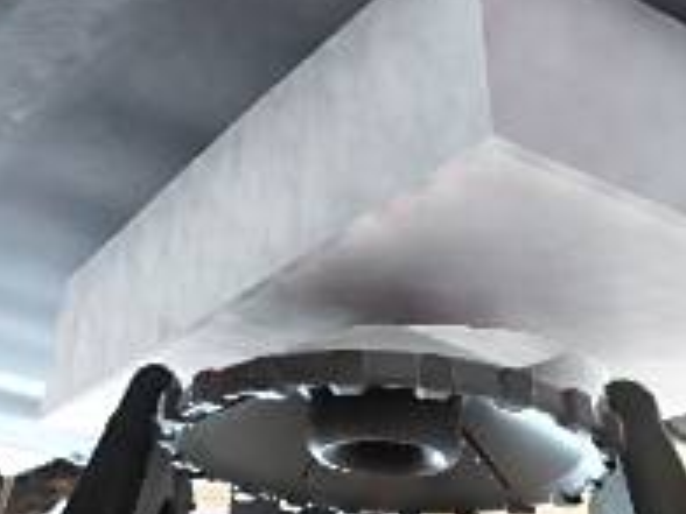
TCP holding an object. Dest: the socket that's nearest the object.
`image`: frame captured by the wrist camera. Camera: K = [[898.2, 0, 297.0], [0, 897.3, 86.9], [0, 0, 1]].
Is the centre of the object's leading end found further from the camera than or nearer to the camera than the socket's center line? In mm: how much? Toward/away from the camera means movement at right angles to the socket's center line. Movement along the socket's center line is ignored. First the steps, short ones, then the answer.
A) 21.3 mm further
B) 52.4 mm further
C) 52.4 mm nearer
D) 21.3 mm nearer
Leading end at (385, 341), socket at (437, 385)
Gap along the axis ≈ 1.2 mm
Pushed straight in, it lands at (385, 332)
Its miss has a component of 52.8 px nearer to the camera
Scale that way ≈ 2.48 px/mm
Offset = 52.8 / 2.48 = 21.3 mm
Answer: D
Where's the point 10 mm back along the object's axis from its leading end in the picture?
(384, 423)
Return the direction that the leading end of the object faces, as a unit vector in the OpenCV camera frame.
[0.07, -0.79, 0.61]
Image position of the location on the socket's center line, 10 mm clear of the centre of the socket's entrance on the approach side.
(440, 459)
